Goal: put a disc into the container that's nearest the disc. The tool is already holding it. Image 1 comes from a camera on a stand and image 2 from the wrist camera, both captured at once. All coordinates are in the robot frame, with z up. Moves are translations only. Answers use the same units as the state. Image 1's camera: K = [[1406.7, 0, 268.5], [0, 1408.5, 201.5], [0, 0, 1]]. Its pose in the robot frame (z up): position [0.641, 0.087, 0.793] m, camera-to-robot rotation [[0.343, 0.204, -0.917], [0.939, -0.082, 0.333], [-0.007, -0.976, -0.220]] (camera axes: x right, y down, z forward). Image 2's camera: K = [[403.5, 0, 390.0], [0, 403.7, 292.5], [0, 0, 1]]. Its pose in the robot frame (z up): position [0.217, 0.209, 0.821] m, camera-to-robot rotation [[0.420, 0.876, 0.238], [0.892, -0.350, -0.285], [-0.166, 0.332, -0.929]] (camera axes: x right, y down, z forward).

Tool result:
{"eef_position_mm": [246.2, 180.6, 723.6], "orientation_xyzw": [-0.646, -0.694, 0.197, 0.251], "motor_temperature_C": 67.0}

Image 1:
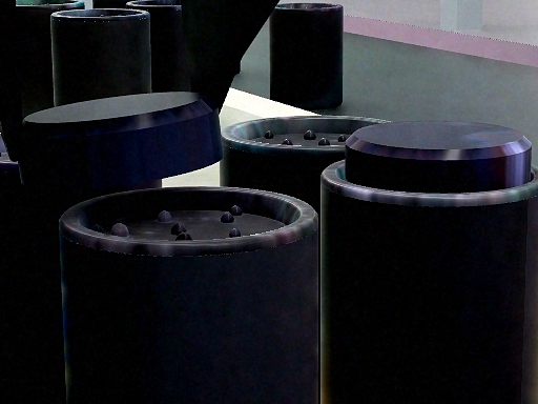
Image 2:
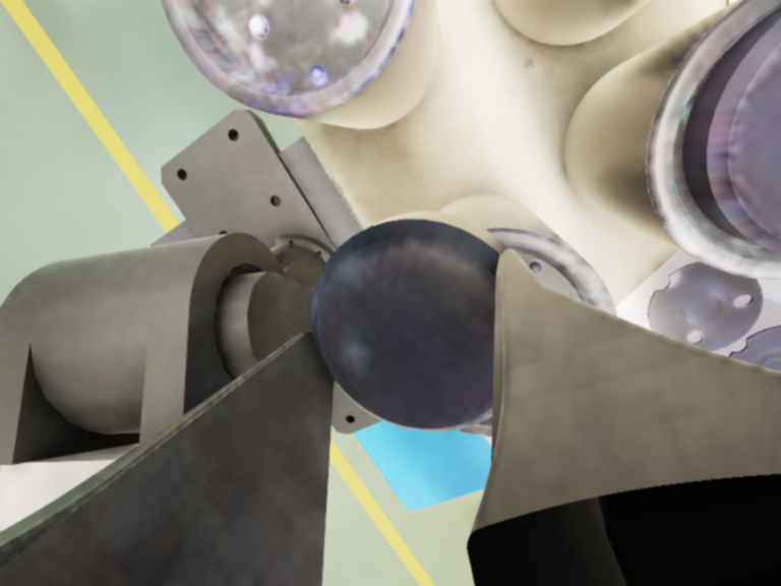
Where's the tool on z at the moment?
723.6 mm
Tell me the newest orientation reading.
[-0.646, -0.694, 0.197, 0.251]
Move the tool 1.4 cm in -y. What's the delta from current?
[0.0, -14.0, 0.0]
